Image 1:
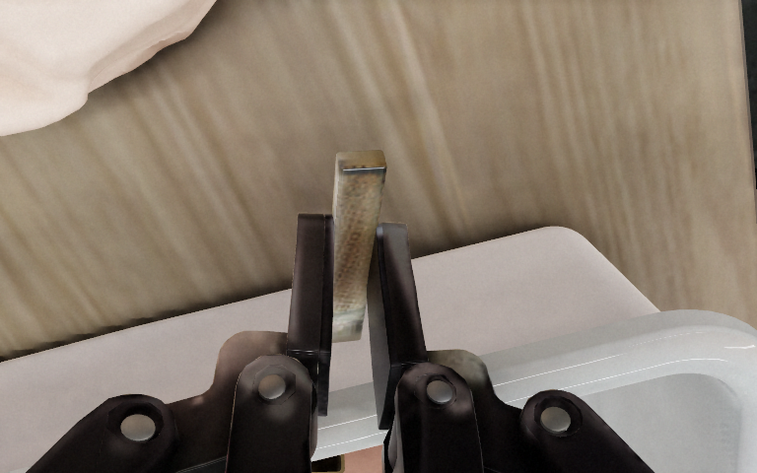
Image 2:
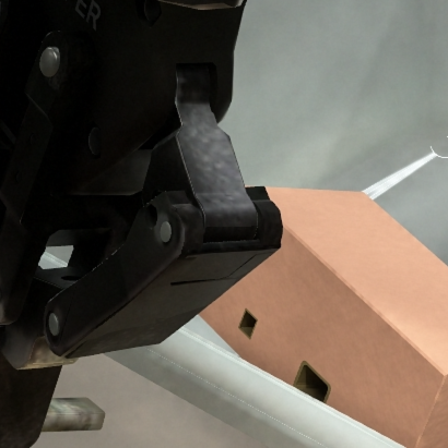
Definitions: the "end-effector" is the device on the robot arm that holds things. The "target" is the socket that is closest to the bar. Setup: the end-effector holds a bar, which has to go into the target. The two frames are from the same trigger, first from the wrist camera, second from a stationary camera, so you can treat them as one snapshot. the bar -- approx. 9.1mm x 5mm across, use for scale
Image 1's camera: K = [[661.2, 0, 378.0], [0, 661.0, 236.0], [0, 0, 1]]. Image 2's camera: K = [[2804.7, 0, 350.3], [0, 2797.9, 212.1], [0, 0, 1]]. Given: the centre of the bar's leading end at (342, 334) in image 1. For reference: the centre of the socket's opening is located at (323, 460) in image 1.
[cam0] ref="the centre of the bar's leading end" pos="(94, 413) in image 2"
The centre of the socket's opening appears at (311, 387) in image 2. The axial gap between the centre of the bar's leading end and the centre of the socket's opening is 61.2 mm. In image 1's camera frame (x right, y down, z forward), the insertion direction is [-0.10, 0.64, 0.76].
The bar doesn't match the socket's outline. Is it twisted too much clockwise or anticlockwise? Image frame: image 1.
anticlockwise
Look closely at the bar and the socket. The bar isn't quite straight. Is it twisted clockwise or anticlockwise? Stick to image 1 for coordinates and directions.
anticlockwise
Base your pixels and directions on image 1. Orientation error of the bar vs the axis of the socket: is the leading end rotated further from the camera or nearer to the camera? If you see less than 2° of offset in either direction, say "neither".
neither
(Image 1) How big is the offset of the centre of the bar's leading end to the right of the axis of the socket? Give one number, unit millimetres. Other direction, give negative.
1.5
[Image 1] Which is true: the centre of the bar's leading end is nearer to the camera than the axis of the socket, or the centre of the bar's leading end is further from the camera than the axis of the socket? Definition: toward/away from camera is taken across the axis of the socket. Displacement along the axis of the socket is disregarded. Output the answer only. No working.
further
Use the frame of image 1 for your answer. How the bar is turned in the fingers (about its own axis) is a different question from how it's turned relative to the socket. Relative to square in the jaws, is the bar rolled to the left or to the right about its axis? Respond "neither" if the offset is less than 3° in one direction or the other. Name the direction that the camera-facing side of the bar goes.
right
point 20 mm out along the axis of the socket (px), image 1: (325, 434)
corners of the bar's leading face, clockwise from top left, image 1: (323, 328), (358, 324), (361, 341), (325, 344)
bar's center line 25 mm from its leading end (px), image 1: (349, 274)
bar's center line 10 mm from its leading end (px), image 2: (59, 414)
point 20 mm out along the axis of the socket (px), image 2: (248, 387)
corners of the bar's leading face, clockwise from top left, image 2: (87, 395), (107, 412), (102, 431), (82, 414)
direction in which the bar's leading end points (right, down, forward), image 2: [0.77, 0.02, 0.64]
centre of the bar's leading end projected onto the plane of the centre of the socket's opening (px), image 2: (294, 410)
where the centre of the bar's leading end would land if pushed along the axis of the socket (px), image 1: (330, 434)
